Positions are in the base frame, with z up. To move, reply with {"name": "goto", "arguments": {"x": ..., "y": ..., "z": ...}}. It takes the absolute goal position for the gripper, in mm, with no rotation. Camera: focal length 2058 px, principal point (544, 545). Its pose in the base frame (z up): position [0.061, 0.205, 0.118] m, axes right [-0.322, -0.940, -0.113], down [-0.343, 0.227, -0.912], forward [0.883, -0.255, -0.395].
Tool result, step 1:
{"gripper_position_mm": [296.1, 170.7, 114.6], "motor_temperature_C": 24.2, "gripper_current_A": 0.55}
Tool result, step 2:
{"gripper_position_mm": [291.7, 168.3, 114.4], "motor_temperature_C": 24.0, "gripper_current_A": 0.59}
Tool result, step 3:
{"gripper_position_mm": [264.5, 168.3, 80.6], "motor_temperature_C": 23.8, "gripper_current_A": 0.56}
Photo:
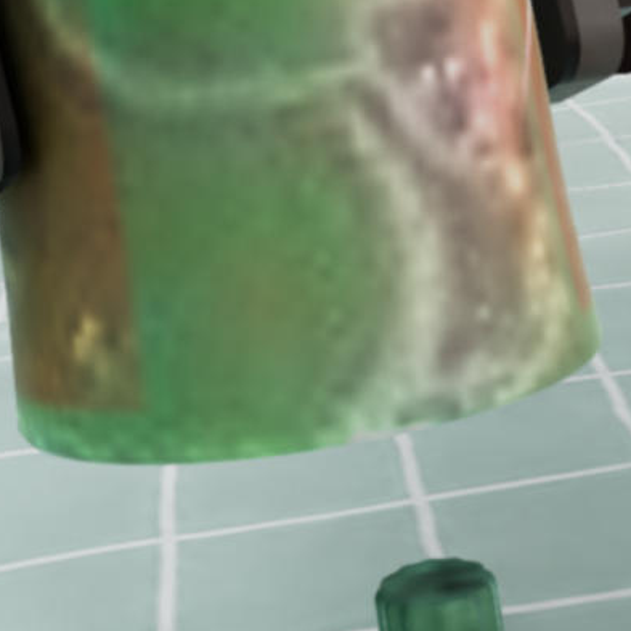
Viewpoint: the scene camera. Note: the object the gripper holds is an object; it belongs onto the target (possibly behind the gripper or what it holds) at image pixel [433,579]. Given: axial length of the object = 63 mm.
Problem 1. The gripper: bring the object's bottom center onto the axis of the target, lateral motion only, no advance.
{"name": "goto", "arguments": {"x": 259.4, "y": 160.0, "z": 80.6}}
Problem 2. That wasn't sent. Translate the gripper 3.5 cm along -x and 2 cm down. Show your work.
Now at [264.5, 168.3, 80.6]
Move by [-35.0, 0.0, -20.0]
x: 264.5 - 35.0 = 229.5
y: 168.3 + 0.0 = 168.3
z: 80.6 - 20.0 = 60.6
Answer: {"name": "goto", "arguments": {"x": 229.5, "y": 168.3, "z": 60.6}}
